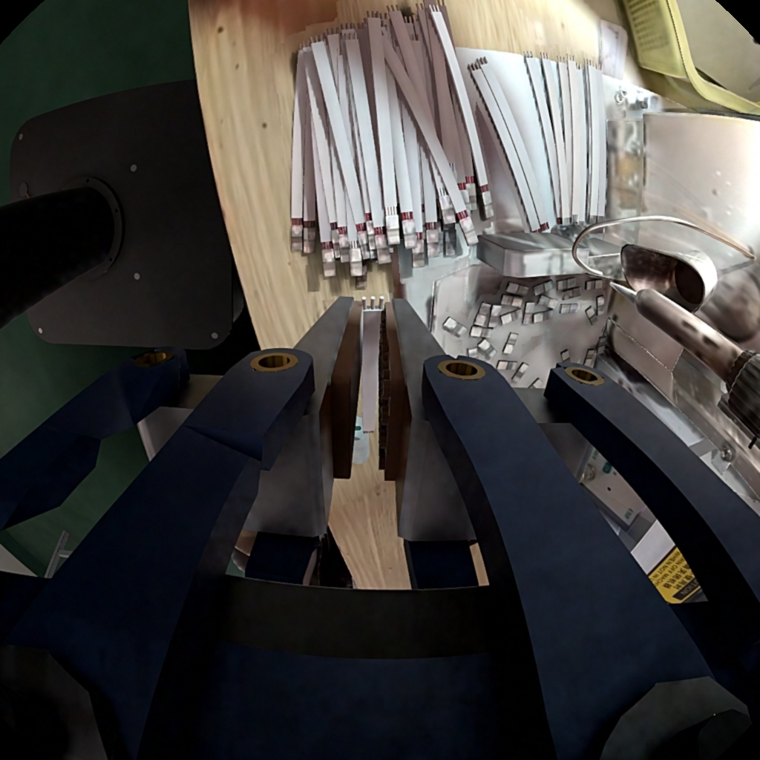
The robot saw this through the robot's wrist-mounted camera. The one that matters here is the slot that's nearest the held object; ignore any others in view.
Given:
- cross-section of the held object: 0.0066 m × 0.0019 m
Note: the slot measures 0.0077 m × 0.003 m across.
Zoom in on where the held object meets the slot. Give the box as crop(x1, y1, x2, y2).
crop(320, 390, 420, 490)
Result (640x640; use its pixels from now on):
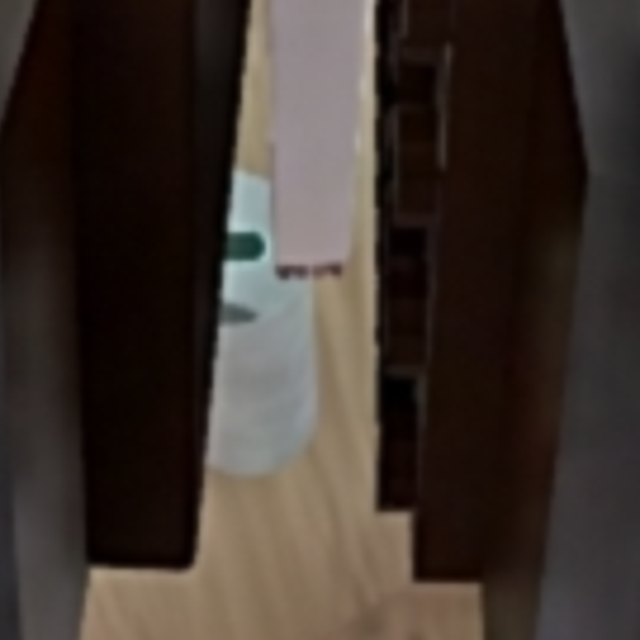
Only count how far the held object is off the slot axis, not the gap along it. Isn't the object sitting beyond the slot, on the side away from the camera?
No
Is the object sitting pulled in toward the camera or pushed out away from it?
Pulled in toward the camera, 10.1 mm.
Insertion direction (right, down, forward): [-0.02, 0.49, 0.87]
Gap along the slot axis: 17.8 mm
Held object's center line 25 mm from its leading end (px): (313, 167)
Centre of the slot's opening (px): (225, 247)
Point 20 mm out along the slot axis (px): (214, 163)
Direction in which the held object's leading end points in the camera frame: [-0.04, 0.45, 0.89]
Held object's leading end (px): (310, 272)
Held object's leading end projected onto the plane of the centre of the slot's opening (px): (313, 339)
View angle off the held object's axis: 18.5 degrees
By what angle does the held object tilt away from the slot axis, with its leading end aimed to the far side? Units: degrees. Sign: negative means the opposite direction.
2.4
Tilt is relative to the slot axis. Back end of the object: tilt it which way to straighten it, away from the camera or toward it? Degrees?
Away from the camera, 2.4°
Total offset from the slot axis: 12.5 mm
